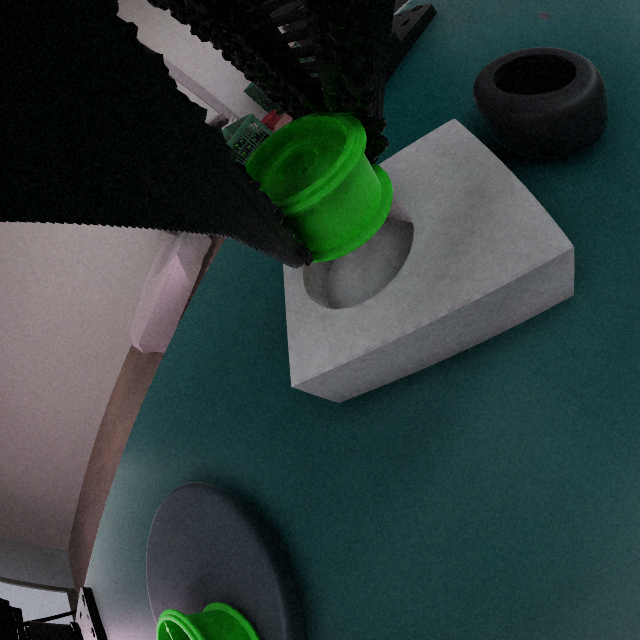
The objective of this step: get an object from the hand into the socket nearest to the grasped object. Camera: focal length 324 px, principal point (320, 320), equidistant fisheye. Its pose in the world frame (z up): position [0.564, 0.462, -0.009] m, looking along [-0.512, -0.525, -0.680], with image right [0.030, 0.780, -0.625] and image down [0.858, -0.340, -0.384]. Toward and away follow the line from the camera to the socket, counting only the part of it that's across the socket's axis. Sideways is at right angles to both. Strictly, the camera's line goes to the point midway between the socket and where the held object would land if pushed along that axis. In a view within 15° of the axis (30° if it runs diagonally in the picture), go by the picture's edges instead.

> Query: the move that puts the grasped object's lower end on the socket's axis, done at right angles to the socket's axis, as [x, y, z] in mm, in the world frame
[4.1, -2.5, 0.0]
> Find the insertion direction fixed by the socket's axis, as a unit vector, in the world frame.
[0.00, 0.00, -1.00]
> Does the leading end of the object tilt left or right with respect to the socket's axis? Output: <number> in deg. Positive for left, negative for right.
6
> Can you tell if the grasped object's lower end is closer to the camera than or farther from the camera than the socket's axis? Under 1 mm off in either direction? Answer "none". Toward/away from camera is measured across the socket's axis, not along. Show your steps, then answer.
Leading end at (333, 209), socket at (353, 248)
Gap along the axis ≈ 12.3 mm
Pushed straight in, it lands at (359, 234)
Its miss has a component of 5.5 px farther from the camera
Scale that way ≈ 2.18 px/mm
Offset = 5.5 / 2.18 = 2.5 mm
Answer: farther
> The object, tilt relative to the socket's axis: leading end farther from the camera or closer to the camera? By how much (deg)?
farther, 11°
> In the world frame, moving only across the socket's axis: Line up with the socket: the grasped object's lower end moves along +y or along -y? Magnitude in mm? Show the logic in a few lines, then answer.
Move right ≈ -4.0 mm, along [-0.44, 0.90, 0.00]
Move farther from the camera ≈ -2.5 mm, along [-0.90, -0.44, 0.00]
y: -4.0 × 0.9 + -2.5 × -0.44 = -2.5 mm
Answer: -y, 2.5 mm
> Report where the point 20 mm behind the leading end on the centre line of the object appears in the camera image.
(295, 160)
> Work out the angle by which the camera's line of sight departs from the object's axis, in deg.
47°
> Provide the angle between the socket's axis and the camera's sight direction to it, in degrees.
50°
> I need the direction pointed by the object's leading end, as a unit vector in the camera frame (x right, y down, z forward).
[0.47, 0.33, 0.82]
